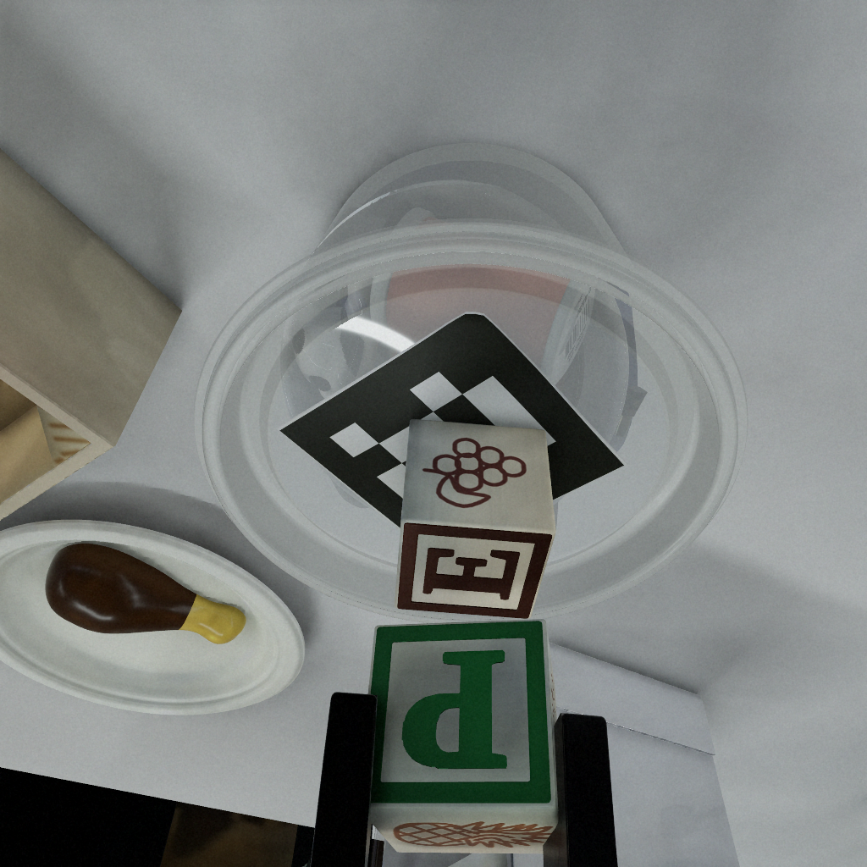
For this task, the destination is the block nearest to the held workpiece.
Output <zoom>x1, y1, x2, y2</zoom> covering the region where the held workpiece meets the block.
<zoom>220, 387, 700, 867</zoom>
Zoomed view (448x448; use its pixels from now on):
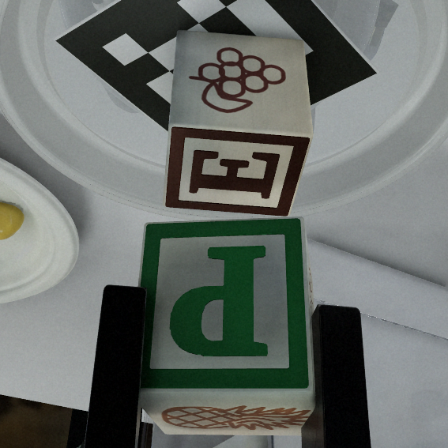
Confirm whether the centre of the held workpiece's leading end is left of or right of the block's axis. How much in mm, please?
0.0 mm
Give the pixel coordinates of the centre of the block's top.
[233, 175]
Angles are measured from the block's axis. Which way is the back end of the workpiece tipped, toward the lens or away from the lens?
Away from the lens
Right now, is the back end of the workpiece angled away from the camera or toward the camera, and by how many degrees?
Away from the camera, 7 degrees
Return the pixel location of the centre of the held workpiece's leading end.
[233, 251]
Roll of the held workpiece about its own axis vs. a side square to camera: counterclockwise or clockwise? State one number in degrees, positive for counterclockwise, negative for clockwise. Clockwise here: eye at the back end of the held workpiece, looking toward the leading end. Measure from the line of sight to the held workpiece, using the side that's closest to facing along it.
8
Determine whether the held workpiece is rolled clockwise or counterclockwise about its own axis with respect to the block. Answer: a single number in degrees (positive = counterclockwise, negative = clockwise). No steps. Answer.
14
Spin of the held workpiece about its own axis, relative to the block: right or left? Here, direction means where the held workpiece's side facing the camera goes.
Left
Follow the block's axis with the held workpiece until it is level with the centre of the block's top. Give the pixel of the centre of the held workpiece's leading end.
[233, 176]
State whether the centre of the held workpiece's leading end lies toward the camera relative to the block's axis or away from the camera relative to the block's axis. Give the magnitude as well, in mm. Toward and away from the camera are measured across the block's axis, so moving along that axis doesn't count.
0.4 mm away
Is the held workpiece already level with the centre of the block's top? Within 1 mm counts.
No
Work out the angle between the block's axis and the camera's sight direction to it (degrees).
53
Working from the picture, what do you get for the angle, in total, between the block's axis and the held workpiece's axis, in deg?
7
